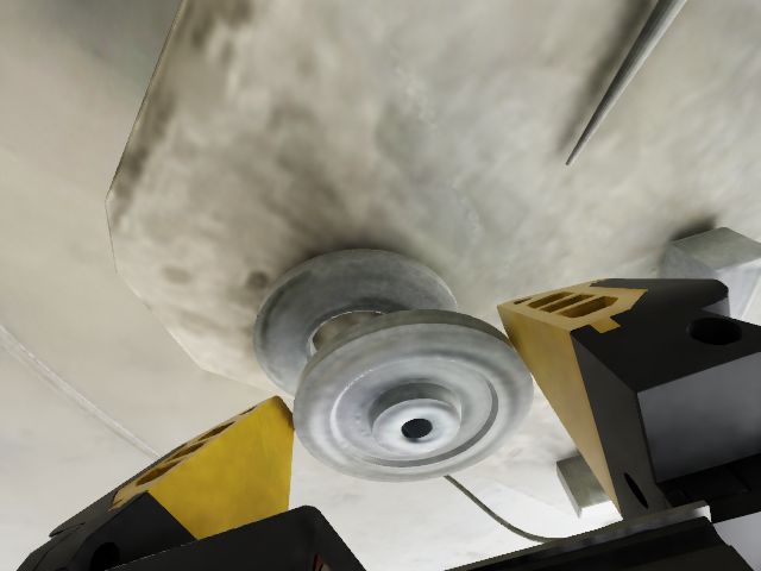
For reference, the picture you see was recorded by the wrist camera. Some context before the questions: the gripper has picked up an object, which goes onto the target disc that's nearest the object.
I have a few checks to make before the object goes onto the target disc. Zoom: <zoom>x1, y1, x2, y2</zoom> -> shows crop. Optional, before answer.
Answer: <zoom>120, 90, 590, 560</zoom>
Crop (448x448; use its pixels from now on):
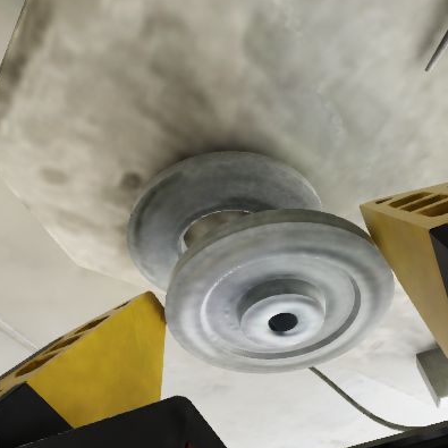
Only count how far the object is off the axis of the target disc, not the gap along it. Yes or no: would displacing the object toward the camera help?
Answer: Yes
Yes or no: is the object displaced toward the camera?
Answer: No
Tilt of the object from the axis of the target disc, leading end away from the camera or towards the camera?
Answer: away
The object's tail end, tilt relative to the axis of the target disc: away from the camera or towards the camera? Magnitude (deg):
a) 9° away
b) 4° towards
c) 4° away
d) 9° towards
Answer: b
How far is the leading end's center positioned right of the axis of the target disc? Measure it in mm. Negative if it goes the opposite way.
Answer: 19
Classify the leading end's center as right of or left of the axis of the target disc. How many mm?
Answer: 19 mm right
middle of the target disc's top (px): (230, 250)
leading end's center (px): (278, 296)
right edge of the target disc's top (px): (323, 237)
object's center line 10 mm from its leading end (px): (281, 316)
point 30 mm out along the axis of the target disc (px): (233, 303)
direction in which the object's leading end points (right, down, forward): [-0.07, -0.53, 0.85]
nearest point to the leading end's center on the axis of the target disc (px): (233, 292)
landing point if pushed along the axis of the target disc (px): (269, 254)
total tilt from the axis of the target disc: 4°
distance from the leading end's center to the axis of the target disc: 21 mm
